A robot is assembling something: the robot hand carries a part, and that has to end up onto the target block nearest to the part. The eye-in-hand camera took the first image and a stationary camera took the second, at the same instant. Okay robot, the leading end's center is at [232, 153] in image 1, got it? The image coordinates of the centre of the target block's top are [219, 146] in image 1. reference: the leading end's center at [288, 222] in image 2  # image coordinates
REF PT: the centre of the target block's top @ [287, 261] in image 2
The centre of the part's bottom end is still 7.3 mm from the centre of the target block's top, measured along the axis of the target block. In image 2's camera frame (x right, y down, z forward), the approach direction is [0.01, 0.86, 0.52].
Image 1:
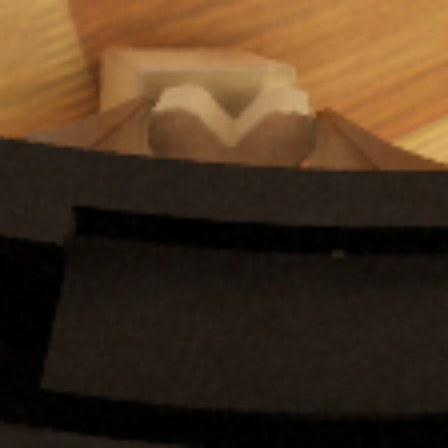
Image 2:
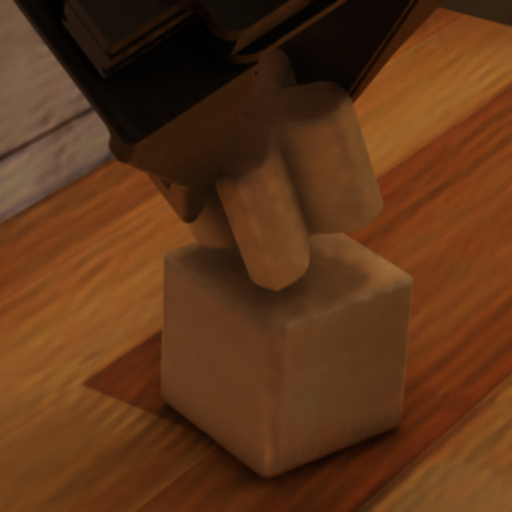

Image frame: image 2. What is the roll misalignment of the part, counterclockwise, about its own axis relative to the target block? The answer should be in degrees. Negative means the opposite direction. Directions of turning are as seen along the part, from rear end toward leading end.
0
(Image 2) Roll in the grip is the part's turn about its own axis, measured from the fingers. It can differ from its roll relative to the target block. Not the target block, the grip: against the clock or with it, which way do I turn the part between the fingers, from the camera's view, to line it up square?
with
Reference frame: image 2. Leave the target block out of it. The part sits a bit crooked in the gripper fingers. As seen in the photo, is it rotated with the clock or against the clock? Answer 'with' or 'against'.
against
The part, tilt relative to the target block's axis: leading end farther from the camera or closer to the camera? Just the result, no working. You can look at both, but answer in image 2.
farther
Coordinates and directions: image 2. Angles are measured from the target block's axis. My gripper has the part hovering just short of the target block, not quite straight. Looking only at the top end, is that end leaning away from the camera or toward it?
Toward the camera.
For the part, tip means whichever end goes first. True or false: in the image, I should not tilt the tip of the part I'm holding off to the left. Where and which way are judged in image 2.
False
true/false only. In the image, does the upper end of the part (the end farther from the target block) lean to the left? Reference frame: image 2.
true
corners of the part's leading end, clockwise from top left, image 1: [159, 82], [309, 86], [305, 220], [156, 216]
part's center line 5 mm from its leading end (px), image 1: [231, 159]
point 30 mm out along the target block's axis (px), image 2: [296, 96]
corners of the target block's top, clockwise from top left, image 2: [160, 248], [300, 202], [417, 274], [272, 326]
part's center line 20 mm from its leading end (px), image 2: [256, 130]
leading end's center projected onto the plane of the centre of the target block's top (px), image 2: [285, 261]
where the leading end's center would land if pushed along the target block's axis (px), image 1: [218, 145]
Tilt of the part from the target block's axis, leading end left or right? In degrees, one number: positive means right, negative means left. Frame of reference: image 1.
22
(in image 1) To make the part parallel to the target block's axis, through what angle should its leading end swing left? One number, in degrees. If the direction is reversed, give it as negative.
22
